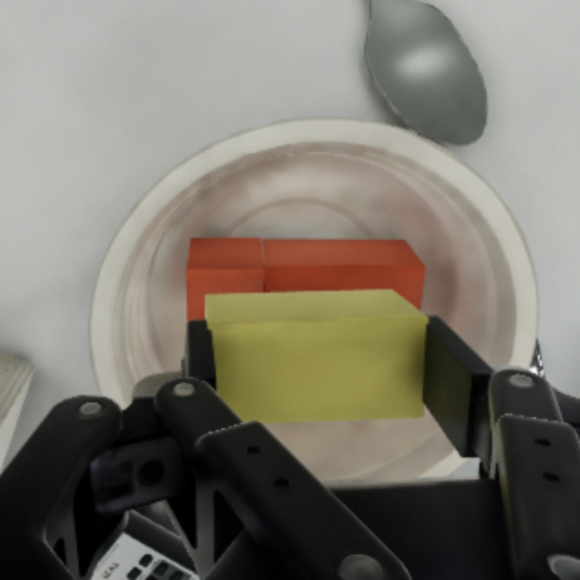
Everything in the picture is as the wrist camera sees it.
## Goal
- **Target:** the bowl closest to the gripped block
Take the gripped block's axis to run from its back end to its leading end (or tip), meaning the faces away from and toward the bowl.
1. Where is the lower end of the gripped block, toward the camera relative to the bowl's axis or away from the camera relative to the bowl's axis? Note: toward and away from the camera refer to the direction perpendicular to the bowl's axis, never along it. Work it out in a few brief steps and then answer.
Leading end at (298, 335), bowl at (313, 343)
Gap along the axis ≈ 14.3 mm
Pushed straight in, it lands at (293, 316)
Its miss has a component of 31.8 px toward the camera
Scale that way ≈ 2.62 px/mm
Offset = 31.8 / 2.62 = 12.1 mm
Answer: toward

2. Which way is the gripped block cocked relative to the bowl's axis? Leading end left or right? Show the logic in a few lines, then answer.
Leading end at (298, 335)
20 mm back along its center line: (311, 359)
If it were straight, that would be at (307, 367)
The difference has a component of 6.0 px right
At about 3.52 px/mm, that's 6.0 / 3.52 = 1.7 mm
Its back end leans asin(1.7 / 20) = 5° that way, so its leading end points left
Answer: left

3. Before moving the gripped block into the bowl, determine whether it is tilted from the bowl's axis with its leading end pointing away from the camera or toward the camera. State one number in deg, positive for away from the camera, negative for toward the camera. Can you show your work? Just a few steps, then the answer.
If it were straight, the gripped block would be seen about 28° from end-on
It's seen about 22° from end-on
Its back end leans 28 - 22 = 6° toward the camera, so its leading end points away from the camera
Answer: 6

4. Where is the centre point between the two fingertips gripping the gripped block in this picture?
(308, 340)

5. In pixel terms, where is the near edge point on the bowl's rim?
(255, 152)

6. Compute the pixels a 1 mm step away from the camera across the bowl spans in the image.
2.6

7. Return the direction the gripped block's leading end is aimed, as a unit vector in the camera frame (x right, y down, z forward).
[-0.05, -0.18, 0.98]
